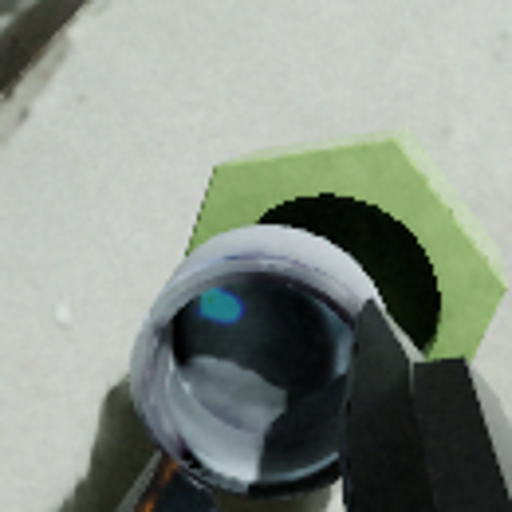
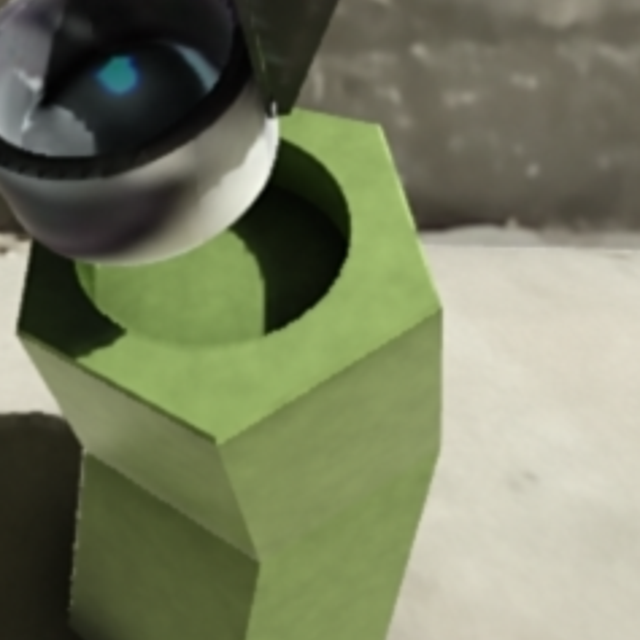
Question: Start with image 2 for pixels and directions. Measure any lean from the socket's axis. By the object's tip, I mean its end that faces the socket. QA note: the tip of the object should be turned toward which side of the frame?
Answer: Left

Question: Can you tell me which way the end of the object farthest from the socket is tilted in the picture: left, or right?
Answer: Left

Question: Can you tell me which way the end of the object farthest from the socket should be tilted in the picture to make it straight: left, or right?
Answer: Right

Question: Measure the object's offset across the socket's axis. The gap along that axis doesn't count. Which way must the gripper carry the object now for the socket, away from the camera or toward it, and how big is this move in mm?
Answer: Toward the camera, 3.5 mm.

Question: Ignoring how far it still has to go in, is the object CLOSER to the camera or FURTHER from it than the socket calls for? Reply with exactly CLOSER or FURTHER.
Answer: FURTHER

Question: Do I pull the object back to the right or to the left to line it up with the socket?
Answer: right

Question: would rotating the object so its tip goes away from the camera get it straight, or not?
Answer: no

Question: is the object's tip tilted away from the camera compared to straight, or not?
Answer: yes

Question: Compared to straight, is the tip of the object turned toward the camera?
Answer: No
